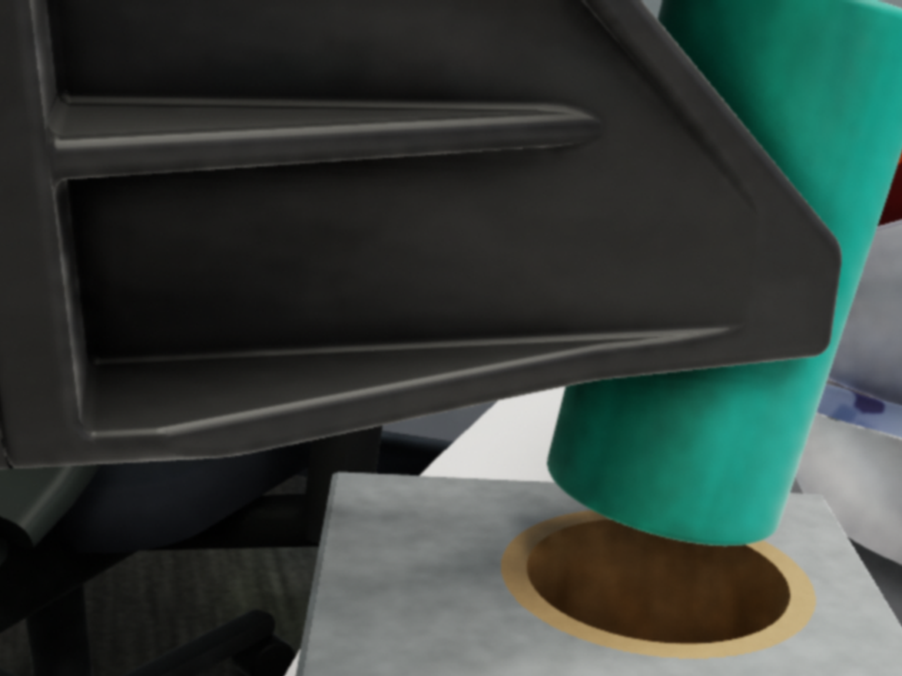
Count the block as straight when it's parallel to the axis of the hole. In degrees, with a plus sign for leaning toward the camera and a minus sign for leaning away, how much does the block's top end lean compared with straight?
-5°
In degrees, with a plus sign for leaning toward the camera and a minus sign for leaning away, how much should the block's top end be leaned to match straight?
+5°
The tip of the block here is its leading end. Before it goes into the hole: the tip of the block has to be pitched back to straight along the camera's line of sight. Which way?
Away from the lens
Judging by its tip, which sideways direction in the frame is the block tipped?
Left
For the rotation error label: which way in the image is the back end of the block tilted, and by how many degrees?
Right, 8°
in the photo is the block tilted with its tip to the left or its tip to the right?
left
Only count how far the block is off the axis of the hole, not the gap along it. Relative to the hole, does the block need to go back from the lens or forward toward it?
Forward toward the lens, 3.5 mm.
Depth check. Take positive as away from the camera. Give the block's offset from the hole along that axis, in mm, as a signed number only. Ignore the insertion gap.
+3.5
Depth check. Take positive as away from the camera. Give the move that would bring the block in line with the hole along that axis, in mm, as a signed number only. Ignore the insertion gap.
-3.5
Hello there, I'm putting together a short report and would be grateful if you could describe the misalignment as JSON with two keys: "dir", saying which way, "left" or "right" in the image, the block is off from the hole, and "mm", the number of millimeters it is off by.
{"dir": "left", "mm": 0.9}
